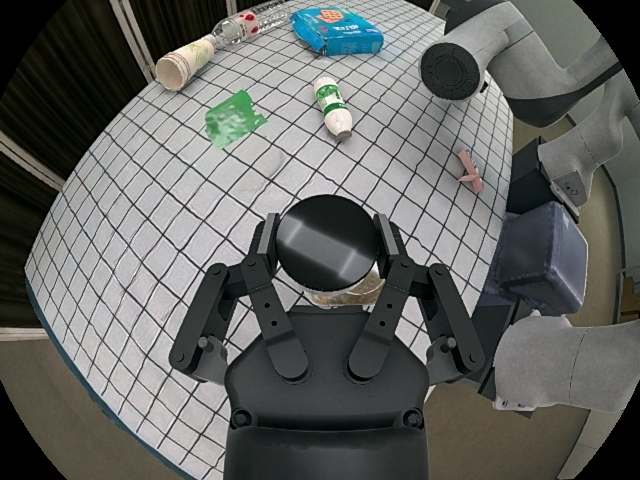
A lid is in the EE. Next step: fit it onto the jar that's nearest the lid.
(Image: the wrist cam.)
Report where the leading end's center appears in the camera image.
x=326, y=248
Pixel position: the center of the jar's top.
x=359, y=262
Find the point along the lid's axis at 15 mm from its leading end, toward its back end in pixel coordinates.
x=327, y=240
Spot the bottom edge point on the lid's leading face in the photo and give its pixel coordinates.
x=327, y=296
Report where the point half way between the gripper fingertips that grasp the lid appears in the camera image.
x=327, y=224
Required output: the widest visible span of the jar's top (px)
63 px
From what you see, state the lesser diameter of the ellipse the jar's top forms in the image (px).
60 px
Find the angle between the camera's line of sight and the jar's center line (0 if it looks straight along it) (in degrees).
18°
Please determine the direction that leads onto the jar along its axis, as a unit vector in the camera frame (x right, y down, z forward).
[-0.11, 0.24, 0.96]
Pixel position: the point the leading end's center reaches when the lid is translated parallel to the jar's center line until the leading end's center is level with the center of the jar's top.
x=320, y=257
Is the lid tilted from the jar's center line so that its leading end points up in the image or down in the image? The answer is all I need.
down
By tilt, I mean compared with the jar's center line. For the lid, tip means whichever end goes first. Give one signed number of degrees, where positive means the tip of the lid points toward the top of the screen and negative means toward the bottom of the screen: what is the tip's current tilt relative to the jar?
-8
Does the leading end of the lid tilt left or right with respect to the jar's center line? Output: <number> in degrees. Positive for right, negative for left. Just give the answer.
6
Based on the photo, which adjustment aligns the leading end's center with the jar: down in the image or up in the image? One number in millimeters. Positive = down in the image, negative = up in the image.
3
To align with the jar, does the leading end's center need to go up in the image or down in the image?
down
